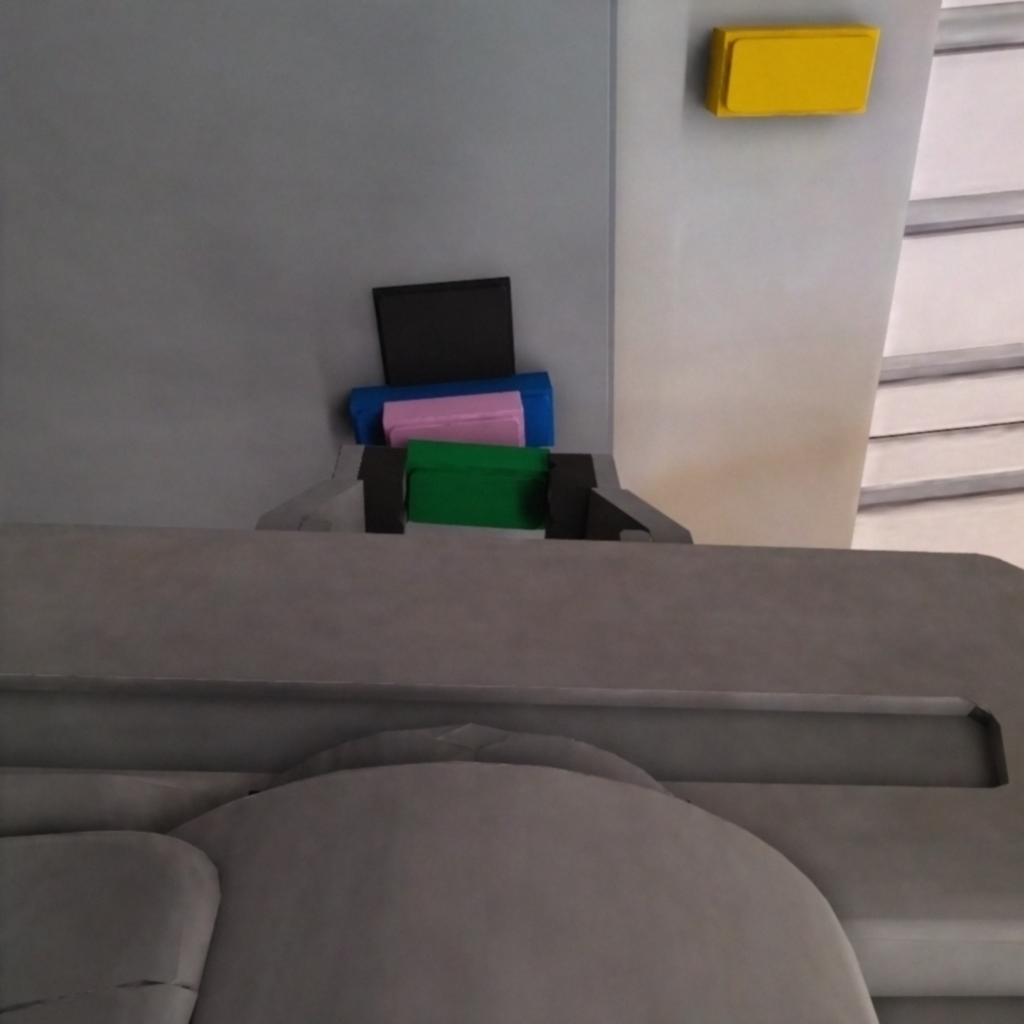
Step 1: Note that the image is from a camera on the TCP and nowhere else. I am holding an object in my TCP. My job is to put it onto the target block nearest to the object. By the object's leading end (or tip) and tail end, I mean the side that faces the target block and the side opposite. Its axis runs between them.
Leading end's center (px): [477, 473]
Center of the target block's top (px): [456, 450]
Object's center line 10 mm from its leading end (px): [476, 498]
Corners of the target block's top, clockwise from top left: [388, 428], [519, 417], [522, 470], [395, 481]
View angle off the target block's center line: 29°
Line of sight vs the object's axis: 33°
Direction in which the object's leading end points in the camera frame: [-0.01, -0.58, 0.82]
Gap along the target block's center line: 4 mm
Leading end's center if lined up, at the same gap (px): [457, 459]
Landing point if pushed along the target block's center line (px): [476, 464]
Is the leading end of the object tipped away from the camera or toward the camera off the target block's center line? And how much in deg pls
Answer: Toward, 2°
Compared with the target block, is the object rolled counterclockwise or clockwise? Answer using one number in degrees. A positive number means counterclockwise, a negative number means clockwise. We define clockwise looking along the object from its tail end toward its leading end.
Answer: -8
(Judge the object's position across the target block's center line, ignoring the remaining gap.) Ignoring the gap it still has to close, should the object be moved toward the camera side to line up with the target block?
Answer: Yes
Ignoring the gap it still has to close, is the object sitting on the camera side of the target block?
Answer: No
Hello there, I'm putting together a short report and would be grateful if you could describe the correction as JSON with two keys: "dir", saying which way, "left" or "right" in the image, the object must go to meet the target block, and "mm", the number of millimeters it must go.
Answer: {"dir": "left", "mm": 4}
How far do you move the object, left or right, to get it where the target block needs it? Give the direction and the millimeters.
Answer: 4 mm left
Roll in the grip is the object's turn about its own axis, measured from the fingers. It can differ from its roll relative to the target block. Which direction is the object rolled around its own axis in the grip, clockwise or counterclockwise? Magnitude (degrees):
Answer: Clockwise, 2°
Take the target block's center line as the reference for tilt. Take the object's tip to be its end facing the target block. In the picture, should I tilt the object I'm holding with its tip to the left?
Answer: Yes
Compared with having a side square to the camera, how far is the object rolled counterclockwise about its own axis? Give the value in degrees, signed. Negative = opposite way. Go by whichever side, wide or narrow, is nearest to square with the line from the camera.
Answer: -2
